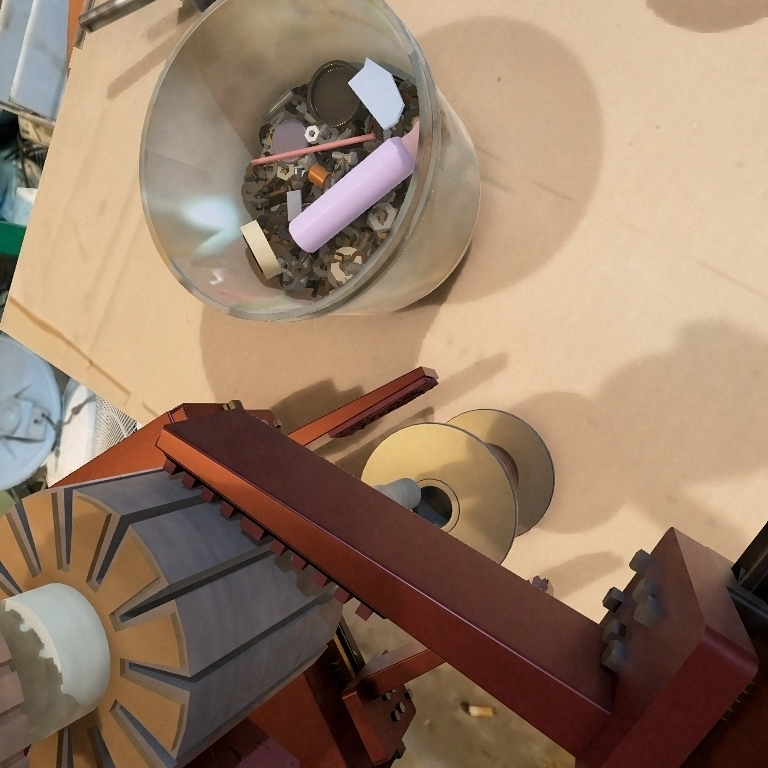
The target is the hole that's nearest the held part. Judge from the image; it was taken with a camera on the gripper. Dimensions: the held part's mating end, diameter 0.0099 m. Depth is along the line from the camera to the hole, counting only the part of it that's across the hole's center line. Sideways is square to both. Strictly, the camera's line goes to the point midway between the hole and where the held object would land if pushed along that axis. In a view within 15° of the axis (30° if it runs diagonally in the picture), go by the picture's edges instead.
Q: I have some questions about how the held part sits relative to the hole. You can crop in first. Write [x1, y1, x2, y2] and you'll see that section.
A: [360, 420, 500, 560]
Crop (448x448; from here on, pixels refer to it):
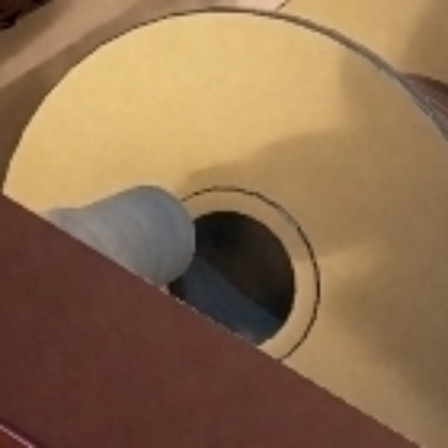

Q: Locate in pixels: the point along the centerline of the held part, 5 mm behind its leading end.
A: (132, 242)

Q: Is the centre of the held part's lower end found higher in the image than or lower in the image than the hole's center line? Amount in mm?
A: 8 mm higher

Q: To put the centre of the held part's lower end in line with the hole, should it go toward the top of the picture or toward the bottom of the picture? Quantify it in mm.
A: 8 mm down

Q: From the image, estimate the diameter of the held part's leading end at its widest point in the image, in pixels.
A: 101

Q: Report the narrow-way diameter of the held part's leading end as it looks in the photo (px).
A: 88

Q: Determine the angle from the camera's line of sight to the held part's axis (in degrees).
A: 27

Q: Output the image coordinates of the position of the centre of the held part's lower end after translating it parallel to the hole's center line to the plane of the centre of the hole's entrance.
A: (181, 219)

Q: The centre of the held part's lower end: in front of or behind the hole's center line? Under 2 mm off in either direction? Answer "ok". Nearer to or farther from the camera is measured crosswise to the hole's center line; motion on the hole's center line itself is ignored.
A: ok

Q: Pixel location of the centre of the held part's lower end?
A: (153, 233)

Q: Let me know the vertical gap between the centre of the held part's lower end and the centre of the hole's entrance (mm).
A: 7

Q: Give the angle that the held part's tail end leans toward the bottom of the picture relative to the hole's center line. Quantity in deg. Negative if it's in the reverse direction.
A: -1

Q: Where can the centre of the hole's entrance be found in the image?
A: (229, 280)

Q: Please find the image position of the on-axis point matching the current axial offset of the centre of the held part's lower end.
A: (203, 296)

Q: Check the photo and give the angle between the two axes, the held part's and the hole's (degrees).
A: 1
